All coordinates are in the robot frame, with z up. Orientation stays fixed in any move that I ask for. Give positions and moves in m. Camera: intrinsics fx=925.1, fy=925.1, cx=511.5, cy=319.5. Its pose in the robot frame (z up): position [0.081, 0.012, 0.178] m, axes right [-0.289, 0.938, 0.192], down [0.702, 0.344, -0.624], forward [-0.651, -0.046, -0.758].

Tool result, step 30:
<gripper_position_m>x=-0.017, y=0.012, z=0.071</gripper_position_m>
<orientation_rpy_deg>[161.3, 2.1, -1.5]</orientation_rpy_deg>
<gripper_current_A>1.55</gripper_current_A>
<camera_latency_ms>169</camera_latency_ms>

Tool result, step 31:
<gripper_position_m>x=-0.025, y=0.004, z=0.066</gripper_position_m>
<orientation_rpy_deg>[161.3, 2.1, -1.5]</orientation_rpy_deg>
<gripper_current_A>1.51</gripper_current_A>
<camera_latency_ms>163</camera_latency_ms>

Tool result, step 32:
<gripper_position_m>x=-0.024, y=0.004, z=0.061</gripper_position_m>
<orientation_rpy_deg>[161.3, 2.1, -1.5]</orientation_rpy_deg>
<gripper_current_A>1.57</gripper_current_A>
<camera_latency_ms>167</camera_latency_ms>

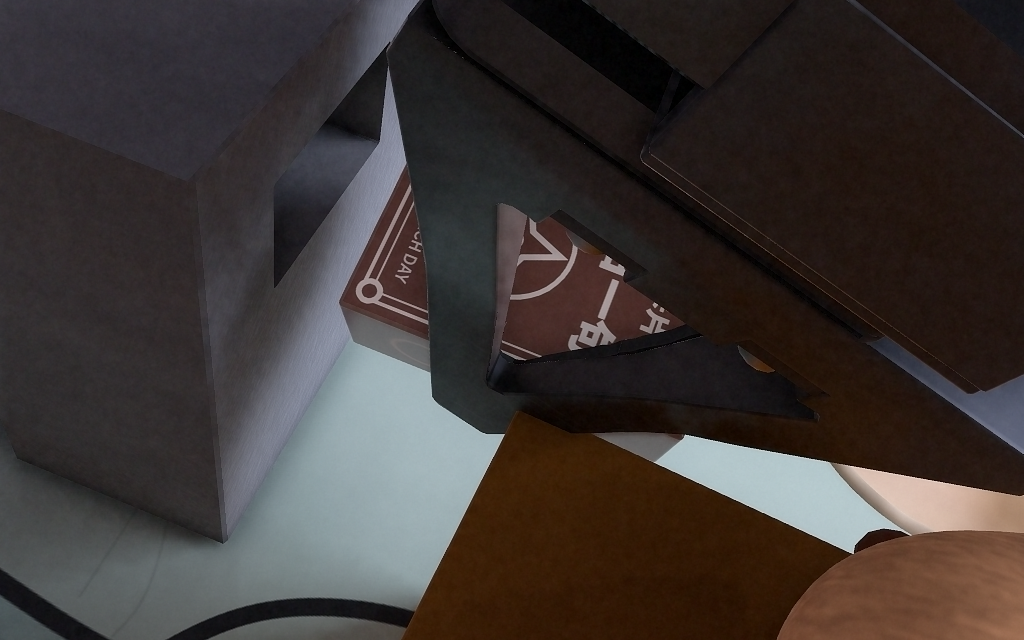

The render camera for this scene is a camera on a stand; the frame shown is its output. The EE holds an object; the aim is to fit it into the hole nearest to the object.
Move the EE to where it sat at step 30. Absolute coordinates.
x=-0.017, y=0.012, z=0.071
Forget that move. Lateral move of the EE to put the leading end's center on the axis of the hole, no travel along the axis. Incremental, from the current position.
x=-0.007, y=0.000, z=0.000
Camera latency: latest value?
167 ms
